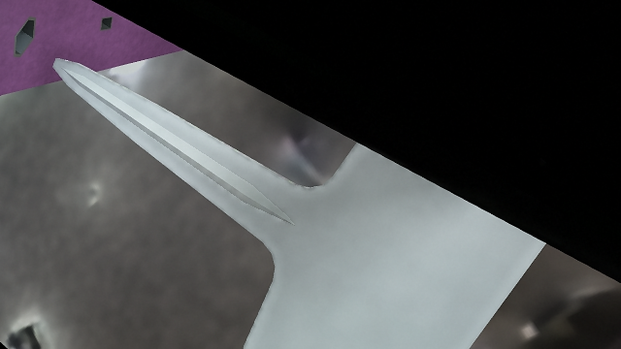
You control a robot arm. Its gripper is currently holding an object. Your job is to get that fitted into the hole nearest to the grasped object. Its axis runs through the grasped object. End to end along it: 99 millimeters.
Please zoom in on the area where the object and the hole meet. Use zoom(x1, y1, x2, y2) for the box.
zoom(0, 0, 190, 190)
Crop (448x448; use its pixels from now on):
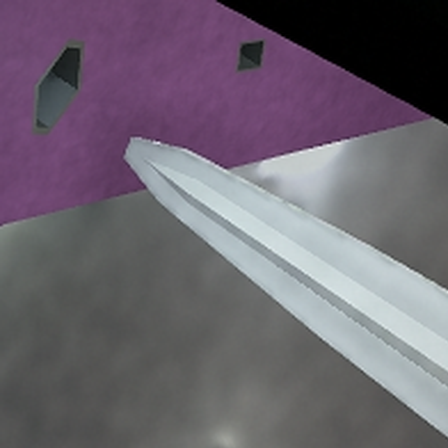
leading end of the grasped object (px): [131, 147]
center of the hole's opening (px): [58, 87]
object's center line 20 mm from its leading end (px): [301, 262]
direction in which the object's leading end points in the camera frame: [-0.82, -0.53, 0.21]
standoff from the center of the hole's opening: 5.4 mm
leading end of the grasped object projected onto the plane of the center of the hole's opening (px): [91, 119]

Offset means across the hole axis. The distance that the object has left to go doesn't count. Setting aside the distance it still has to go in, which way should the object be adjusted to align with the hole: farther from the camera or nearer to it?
Nearer

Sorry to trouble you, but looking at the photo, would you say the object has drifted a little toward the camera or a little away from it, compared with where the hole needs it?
away

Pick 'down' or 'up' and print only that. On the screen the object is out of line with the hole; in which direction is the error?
down

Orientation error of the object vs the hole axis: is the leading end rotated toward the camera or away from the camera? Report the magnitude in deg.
3.9° toward

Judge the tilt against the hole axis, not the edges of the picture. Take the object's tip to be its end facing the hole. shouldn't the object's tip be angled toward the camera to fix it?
no
